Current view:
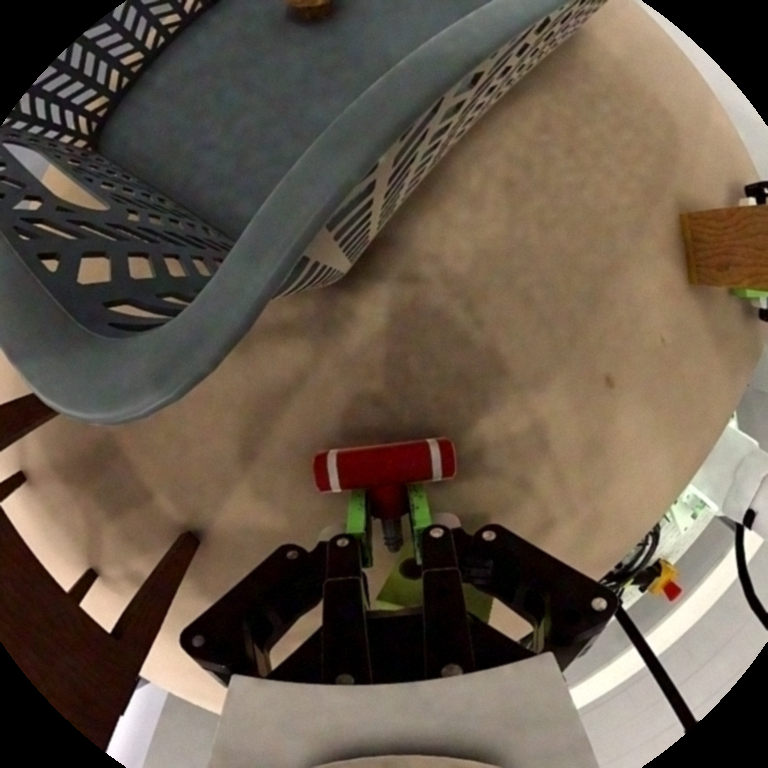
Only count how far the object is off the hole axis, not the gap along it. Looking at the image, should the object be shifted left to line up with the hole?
No
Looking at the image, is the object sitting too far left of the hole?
Yes
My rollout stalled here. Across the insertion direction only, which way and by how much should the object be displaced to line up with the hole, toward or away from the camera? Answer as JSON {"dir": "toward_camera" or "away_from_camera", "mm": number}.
{"dir": "toward_camera", "mm": 3.0}
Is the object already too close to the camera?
No
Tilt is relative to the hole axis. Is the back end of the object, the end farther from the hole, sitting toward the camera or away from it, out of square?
Away from it
